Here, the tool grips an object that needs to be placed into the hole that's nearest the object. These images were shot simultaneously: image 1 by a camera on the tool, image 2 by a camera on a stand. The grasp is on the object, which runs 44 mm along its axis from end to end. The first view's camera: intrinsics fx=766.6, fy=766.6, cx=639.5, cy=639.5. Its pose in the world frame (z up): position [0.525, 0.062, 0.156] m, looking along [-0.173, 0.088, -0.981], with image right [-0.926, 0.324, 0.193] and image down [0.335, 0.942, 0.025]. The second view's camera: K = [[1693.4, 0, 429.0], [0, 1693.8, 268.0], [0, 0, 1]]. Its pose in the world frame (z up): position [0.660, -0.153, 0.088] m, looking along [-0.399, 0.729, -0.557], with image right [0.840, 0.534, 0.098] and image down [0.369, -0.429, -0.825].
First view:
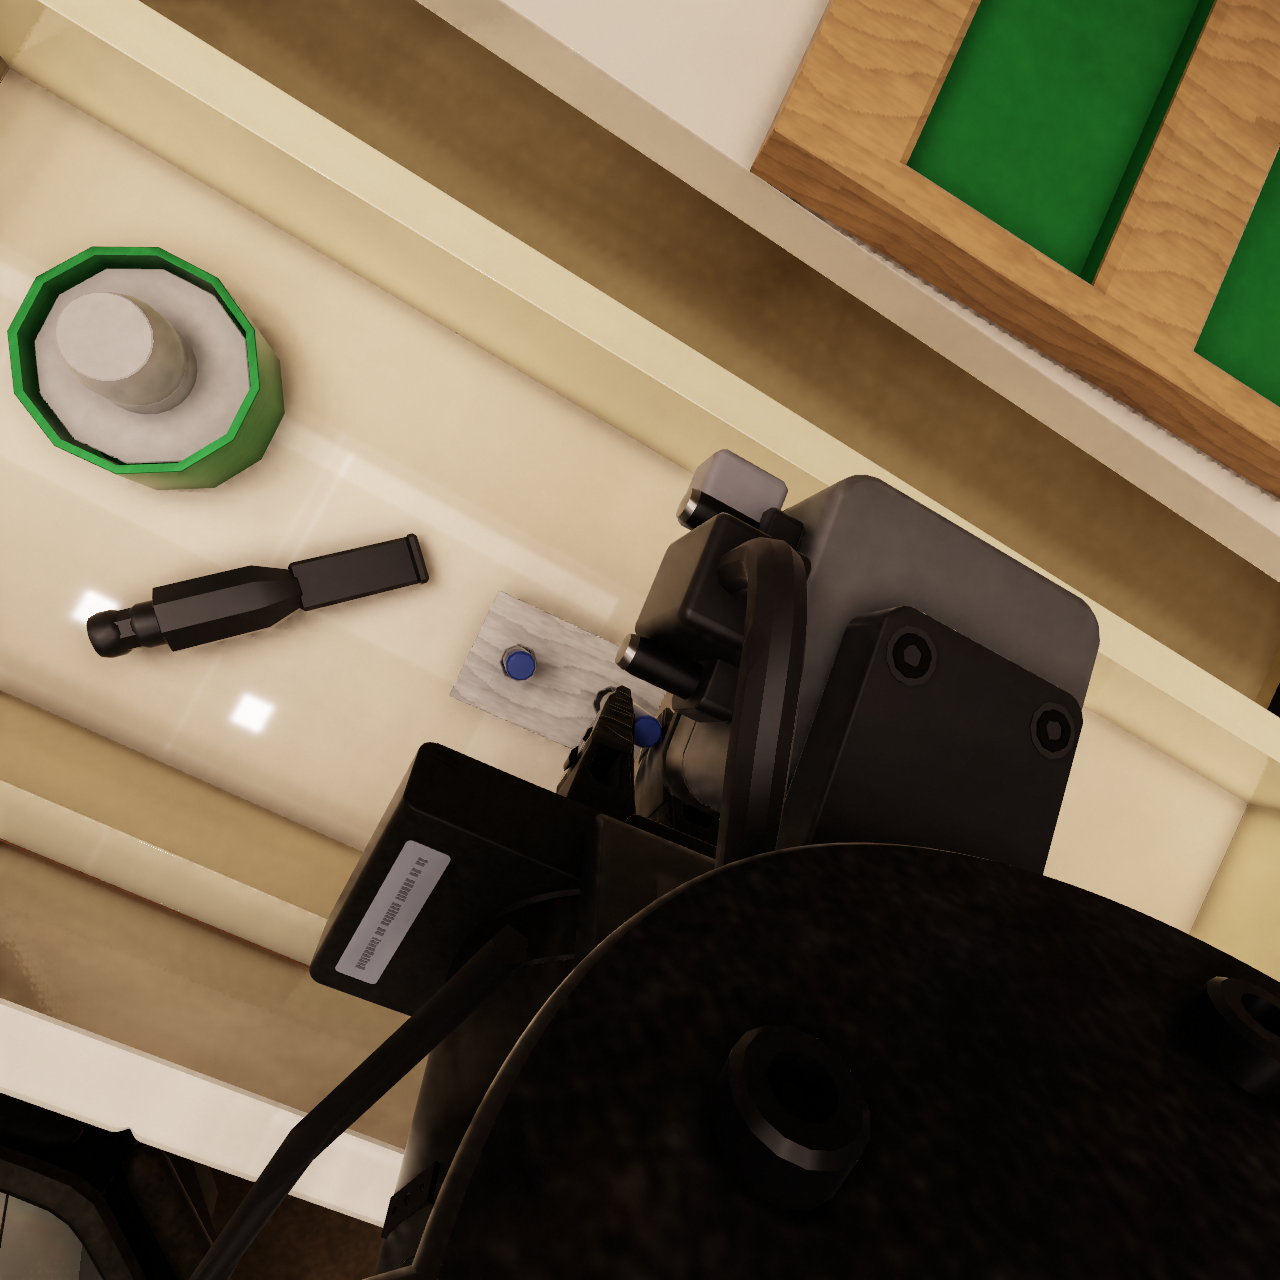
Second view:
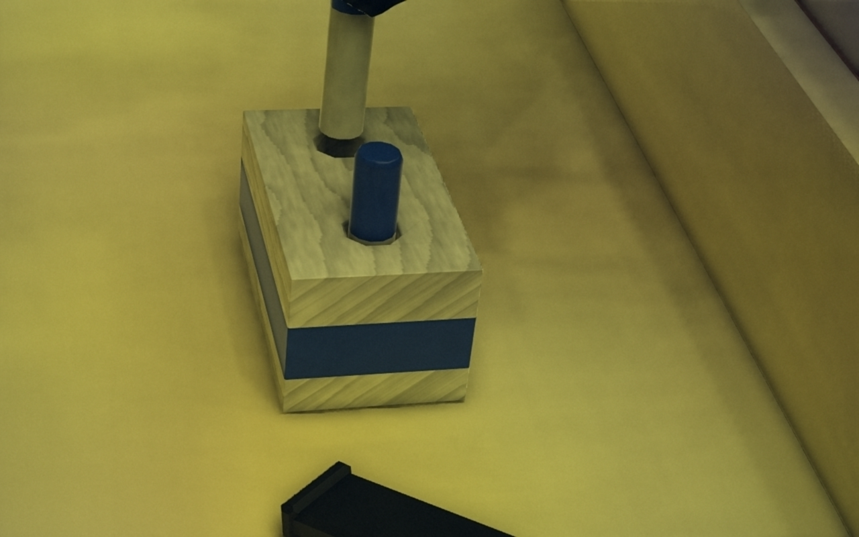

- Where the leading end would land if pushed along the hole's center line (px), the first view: (612, 704)
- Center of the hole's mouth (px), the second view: (341, 143)
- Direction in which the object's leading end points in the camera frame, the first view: [-0.23, -0.08, 0.97]
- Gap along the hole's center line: 2.9 mm
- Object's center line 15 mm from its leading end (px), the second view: (347, 62)
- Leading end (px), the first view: (613, 705)
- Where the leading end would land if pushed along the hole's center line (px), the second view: (339, 142)
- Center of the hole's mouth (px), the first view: (610, 704)
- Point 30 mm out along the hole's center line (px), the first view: (627, 715)
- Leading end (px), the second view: (340, 130)
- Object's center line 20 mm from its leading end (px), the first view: (627, 716)
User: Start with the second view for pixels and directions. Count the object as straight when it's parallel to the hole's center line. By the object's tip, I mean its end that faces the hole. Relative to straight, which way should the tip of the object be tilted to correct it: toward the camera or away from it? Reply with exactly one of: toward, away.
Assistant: away
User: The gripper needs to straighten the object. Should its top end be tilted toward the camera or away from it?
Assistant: toward
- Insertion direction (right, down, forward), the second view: [-0.10, 0.82, 0.56]
